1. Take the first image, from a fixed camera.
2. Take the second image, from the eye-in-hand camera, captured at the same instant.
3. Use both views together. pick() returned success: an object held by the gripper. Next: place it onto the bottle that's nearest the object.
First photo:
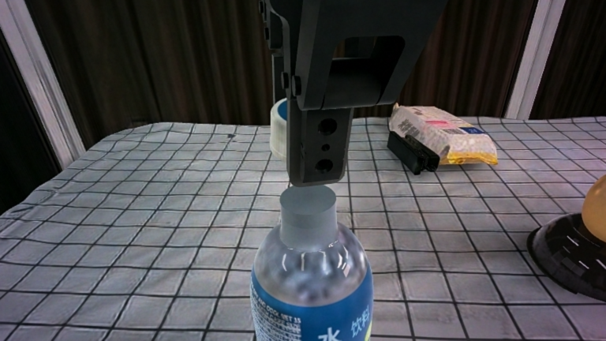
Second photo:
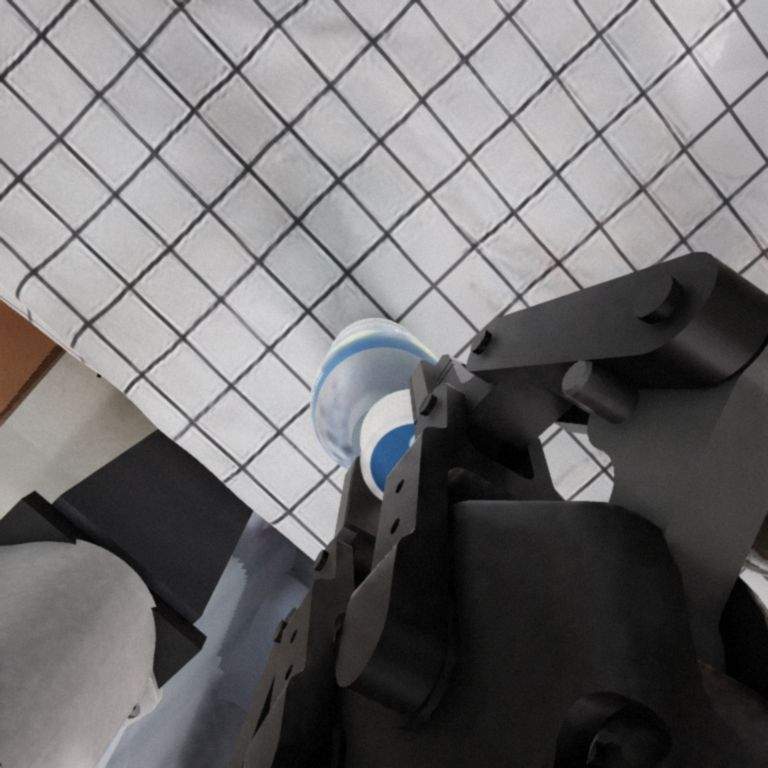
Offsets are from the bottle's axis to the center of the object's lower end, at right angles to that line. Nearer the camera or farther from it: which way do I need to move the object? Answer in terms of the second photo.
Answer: Farther from it.

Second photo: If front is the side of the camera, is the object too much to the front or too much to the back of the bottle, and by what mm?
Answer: Too much to the front, 5.3 mm.

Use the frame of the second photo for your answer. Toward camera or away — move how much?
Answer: 5.3 mm away from the camera.

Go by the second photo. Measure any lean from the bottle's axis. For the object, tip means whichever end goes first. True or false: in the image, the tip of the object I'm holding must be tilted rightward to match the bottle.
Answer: False

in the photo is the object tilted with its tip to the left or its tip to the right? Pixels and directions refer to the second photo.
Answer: right

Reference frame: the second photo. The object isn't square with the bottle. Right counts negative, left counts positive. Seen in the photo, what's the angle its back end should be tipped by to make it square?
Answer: -4.3°

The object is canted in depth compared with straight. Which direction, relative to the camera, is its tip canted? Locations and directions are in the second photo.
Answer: Toward the camera

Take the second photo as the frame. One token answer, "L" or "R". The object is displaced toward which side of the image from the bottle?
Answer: R

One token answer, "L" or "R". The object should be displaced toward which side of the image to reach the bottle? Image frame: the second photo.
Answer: L

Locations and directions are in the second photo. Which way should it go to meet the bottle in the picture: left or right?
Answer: Left
